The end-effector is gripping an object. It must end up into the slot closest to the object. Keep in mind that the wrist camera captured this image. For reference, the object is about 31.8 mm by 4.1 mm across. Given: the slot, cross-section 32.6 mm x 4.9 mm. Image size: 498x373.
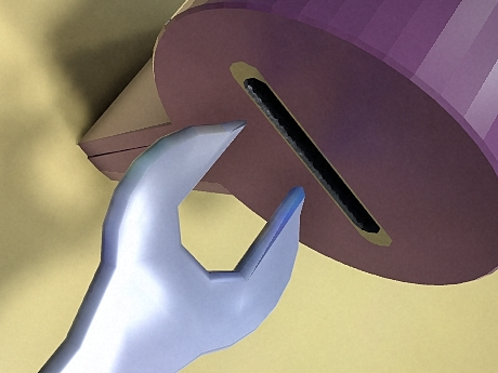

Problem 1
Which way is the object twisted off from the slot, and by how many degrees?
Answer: Clockwise, 3°

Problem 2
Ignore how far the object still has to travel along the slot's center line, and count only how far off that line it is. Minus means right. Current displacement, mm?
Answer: 5.1 mm

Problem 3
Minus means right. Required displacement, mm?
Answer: -5.1 mm

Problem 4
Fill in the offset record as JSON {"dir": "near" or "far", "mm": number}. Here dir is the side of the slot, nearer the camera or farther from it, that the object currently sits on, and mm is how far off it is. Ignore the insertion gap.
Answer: {"dir": "near", "mm": 0.9}

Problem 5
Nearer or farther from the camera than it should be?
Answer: nearer

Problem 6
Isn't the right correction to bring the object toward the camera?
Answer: No

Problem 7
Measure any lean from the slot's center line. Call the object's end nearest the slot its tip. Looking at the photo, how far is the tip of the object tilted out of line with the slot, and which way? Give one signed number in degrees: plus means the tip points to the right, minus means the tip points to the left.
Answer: 3°

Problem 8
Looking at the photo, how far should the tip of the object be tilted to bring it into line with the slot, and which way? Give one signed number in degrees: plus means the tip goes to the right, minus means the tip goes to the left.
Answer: -3°

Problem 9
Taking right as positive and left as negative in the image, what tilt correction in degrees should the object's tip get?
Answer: -3°

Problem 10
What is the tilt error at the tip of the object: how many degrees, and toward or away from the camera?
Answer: 5° toward the camera
